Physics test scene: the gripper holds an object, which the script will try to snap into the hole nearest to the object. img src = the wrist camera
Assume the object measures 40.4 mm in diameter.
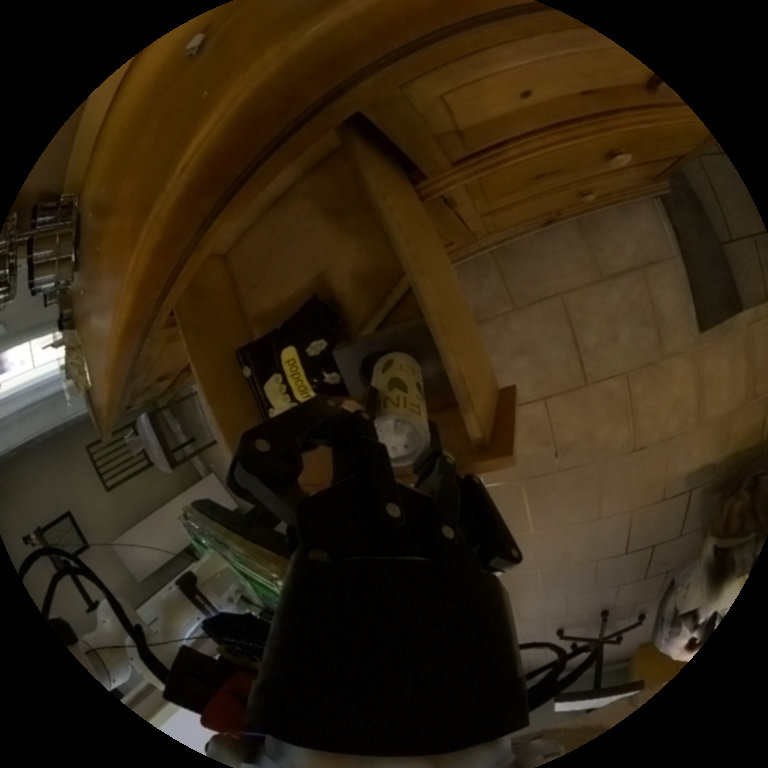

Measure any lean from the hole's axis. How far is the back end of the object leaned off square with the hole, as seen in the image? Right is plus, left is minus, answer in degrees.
2°
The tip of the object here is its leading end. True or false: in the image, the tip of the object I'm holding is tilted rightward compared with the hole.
False
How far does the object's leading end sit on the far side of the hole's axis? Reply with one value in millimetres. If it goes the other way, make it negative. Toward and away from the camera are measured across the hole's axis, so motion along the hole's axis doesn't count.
-6.9
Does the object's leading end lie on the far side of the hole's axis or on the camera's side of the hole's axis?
camera's side
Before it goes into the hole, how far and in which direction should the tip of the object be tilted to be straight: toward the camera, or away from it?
2° away from the camera
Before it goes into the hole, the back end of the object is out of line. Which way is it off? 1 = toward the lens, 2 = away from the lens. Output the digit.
2
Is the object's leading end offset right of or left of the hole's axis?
right
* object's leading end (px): [397, 373]
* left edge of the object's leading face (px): [374, 370]
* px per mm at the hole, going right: 1.1
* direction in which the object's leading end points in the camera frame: [0.05, -0.48, 0.88]
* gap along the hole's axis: 9.6 mm
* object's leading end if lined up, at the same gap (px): [382, 378]
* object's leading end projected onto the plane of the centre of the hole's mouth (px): [397, 368]
